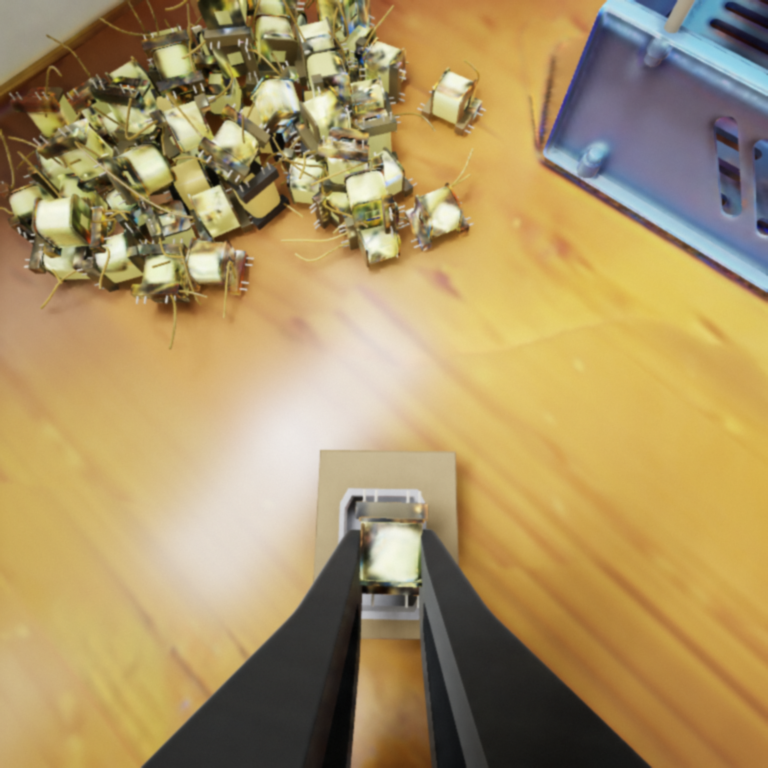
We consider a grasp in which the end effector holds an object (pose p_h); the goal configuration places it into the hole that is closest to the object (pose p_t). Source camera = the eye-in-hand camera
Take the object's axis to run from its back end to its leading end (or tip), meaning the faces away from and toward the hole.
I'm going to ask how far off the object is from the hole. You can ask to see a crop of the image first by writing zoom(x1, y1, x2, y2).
zoom(300, 440, 530, 670)
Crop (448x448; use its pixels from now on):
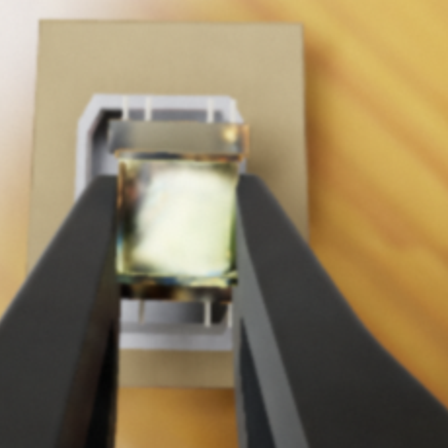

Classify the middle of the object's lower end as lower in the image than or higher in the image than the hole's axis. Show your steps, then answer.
Leading end at x=177, y=206, hole at x=160, y=217
Gap along the axis ≈ 22.7 mm
Pushed straight in, it lands at x=178, y=196
Its miss has a component of 21.3 px toward the top of the picture
Scale that way ≈ 7.3 px/mm
Offset = 21.3 / 7.3 = 2.9 mm
So: higher

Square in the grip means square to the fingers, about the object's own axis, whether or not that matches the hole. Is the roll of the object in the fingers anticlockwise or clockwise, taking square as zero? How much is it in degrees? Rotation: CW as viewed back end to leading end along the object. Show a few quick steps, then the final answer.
Across its leading end, its midline runs from x=107, y=204 to x=247, y=208
Square in the fingers, that would run from x=107, y=206 to x=247, y=206
So it's rolled about 2° clockwise
So: clockwise, 2°

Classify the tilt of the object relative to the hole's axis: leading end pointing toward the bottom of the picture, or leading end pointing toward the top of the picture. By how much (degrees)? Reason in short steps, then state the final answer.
Leading end at x=177, y=206
10 mm back along its center line: x=177, y=214
If it were straight, that would be at x=176, y=212
The difference has a component of 1.9 px toward the bottom of the picture
At about 9.58 px/mm, that's 1.9 / 9.58 = 0.2 mm
Its back end leans asin(0.2 / 10) = 1° that way, so its leading end points toward the top of the picture
So: up, 1°

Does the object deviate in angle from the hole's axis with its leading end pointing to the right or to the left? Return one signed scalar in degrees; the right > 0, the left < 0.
0

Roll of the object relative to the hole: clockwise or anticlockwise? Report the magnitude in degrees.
clockwise, 1°
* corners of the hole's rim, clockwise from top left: x=87, y=107, x=236, y=109, x=237, y=335, x=79, y=332
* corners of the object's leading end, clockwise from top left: x=111, y=96, x=248, y=100, x=246, y=323, x=102, y=318
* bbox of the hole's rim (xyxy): [79, 107, 237, 335]
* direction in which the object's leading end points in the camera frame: [0.01, 0.25, 0.97]
